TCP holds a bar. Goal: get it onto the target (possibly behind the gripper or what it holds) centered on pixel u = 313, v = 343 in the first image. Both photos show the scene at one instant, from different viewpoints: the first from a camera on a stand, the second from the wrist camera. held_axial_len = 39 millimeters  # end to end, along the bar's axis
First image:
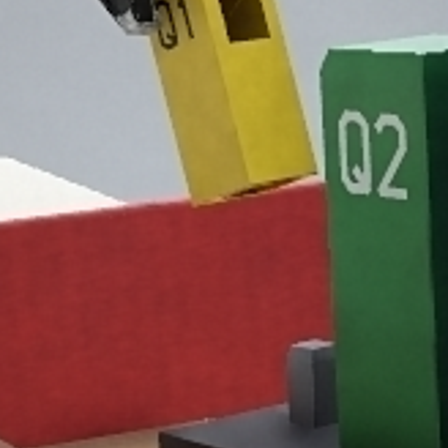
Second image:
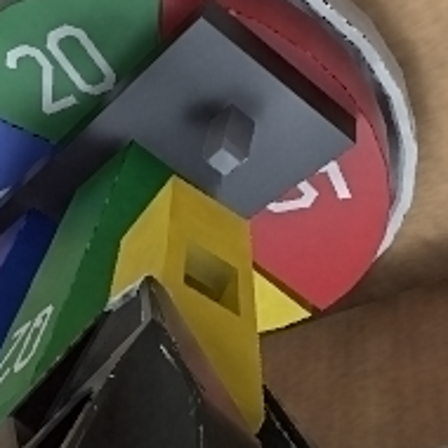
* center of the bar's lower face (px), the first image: [255, 190]
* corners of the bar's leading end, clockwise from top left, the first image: [191, 206], [250, 185], [320, 173], [260, 194]
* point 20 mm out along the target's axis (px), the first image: [306, 212]
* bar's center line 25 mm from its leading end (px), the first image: [214, 27]
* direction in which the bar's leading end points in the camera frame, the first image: [0.25, 0.97, -0.01]
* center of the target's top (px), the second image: [223, 162]
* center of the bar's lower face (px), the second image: [185, 230]
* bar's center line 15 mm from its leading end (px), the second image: [180, 296]
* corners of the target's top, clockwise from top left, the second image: [201, 161], [221, 145], [245, 163], [224, 179]
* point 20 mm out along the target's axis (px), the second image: [202, 245]
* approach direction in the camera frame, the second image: [0.18, -0.53, 0.83]
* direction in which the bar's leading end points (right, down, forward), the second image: [0.00, -0.33, 0.94]
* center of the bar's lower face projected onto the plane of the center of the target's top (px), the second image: [213, 131]
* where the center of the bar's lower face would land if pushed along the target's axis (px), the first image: [265, 347]

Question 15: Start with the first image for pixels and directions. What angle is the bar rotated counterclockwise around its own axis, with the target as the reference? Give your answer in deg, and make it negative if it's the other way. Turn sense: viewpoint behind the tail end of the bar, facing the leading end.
+5

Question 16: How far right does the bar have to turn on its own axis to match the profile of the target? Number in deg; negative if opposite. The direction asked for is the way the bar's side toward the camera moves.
-5

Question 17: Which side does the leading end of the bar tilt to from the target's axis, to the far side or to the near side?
near side

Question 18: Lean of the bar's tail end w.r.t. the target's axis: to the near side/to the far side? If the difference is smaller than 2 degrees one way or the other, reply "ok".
far side

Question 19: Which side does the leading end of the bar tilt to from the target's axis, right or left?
right

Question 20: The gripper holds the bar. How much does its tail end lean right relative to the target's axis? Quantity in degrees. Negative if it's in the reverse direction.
-11

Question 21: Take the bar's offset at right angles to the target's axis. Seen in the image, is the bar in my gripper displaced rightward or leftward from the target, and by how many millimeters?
Leftward, 7.3 mm

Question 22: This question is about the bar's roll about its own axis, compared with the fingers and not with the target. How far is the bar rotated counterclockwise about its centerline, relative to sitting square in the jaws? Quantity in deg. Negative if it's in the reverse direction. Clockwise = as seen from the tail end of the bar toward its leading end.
+14

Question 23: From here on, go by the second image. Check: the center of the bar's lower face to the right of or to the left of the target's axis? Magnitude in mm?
left, 3.2 mm

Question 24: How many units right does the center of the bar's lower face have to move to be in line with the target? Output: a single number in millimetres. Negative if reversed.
+3.2

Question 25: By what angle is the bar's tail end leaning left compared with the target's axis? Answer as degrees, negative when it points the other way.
-7

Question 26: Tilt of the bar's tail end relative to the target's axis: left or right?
right
